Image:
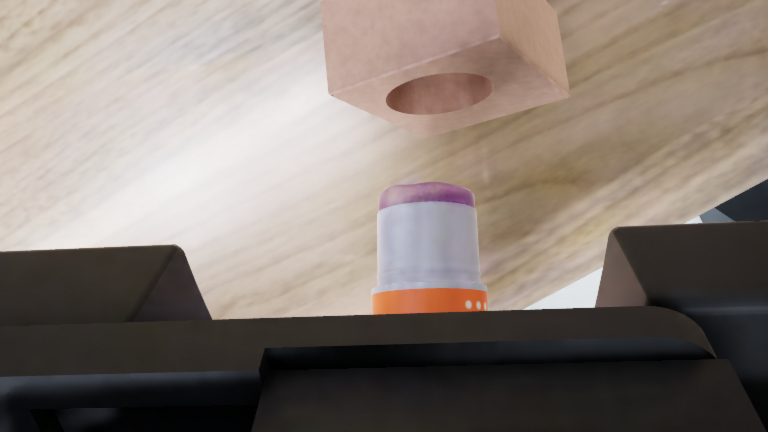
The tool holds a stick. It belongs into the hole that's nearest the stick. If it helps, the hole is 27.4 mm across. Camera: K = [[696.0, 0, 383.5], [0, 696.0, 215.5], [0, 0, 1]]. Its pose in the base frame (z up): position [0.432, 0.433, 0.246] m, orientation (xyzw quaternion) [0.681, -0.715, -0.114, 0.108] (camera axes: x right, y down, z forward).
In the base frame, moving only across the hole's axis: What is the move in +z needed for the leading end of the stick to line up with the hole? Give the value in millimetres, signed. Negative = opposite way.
-0.4

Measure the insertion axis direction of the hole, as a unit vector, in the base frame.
[0.87, 0.06, -0.50]

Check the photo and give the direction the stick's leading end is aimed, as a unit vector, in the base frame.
[0.86, -0.02, -0.51]

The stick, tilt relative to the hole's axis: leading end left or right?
right

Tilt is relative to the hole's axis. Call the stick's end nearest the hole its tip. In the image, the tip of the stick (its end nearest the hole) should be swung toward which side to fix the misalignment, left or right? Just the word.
left

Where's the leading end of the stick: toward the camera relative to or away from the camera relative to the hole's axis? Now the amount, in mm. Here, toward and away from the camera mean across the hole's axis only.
0.8 mm toward

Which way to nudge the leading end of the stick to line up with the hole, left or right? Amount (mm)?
6.3 mm right

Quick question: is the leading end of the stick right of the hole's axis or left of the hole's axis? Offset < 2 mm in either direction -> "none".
left

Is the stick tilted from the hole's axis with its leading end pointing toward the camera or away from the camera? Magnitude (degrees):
1° away
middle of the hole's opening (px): (439, 95)
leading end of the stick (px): (425, 190)
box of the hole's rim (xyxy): [385, 72, 493, 114]
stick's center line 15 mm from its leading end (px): (427, 250)
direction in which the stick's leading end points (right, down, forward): [-0.02, -0.98, 0.22]
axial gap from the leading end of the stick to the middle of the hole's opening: 24.4 mm
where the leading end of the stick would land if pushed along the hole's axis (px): (414, 97)
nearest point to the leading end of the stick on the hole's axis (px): (450, 188)
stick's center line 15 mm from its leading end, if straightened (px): (432, 250)
